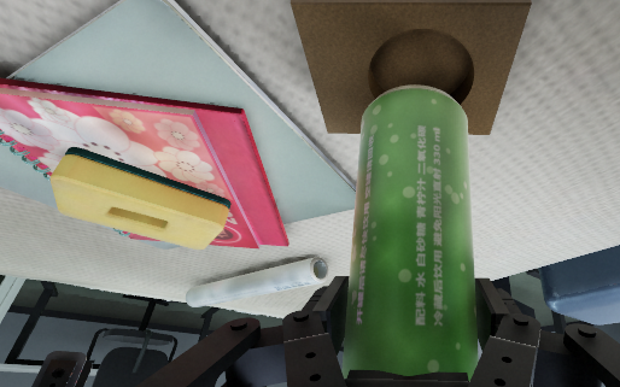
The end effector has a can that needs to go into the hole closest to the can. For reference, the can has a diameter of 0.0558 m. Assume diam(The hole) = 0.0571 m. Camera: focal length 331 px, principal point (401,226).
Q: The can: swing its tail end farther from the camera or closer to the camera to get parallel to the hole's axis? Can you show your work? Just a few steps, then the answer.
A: If it were straight, the can would be seen about 44° from end-on
It's seen about 53° from end-on
Its tail end leans 53 - 44 = 9° farther from the camera, so its leading end points closer to the camera
So: closer
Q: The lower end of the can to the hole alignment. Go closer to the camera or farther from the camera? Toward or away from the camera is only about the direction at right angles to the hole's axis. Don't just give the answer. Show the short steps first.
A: Leading end at (414,116), hole at (420,81)
Gap along the axis ≈ 18.4 mm
Pushed straight in, it lands at (414,92)
Its miss has a component of 11.7 px farther from the camera
Scale that way ≈ 1.52 px/mm
Offset = 11.7 / 1.52 = 7.7 mm
So: closer
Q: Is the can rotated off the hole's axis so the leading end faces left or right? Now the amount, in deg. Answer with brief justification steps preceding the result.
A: Leading end at (414,116)
50 mm back along its center line: (412,202)
If it were straight, that would be at (414,194)
The difference has a component of 1.3 px left
At about 2.09 px/mm, that's 1.3 / 2.09 = 0.6 mm
Its tail end leans asin(0.6 / 50) = 1° that way, so its leading end points right
So: 1° right
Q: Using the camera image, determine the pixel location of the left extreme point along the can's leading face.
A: (368,116)
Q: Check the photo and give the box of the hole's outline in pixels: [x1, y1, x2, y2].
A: [368, 28, 473, 120]
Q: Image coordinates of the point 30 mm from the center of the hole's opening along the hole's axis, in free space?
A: (421,121)
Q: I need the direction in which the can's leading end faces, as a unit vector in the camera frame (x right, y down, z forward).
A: [0.03, -0.95, 0.33]
